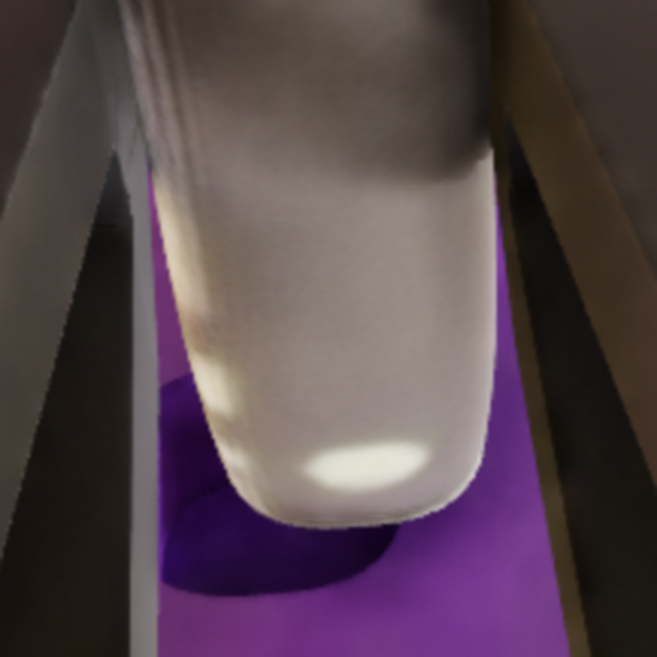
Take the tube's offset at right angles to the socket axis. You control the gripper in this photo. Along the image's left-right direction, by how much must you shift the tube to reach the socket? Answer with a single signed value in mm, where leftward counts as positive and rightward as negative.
+7.0 mm

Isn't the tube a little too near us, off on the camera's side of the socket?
No

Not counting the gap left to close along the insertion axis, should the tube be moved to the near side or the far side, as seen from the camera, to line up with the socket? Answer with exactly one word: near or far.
near
